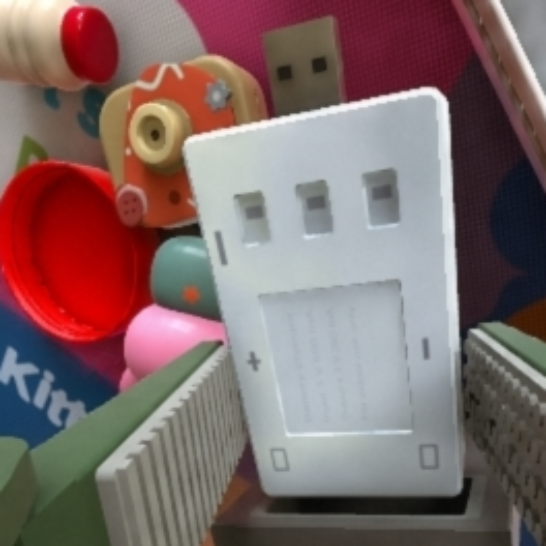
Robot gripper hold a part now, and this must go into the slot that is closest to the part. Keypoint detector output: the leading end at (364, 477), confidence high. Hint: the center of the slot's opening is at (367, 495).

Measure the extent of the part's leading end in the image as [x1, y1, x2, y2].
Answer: [263, 456, 464, 498]
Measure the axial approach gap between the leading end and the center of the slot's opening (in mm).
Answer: 3.9 mm
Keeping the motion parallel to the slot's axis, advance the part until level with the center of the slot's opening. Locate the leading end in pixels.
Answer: (366, 492)
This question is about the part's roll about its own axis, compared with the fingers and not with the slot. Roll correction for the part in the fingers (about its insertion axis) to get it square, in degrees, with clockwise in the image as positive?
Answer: -13°
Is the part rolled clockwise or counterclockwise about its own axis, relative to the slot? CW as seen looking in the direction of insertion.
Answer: counterclockwise
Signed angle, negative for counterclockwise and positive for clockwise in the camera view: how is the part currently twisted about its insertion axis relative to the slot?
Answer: -4°
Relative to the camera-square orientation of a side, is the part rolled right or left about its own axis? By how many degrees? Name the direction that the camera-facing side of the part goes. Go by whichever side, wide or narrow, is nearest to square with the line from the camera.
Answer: left, 14°
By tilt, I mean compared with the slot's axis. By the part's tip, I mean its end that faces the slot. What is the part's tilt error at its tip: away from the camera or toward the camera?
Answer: The tip is off by 8° away from the camera.
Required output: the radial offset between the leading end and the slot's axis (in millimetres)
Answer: 1.7 mm
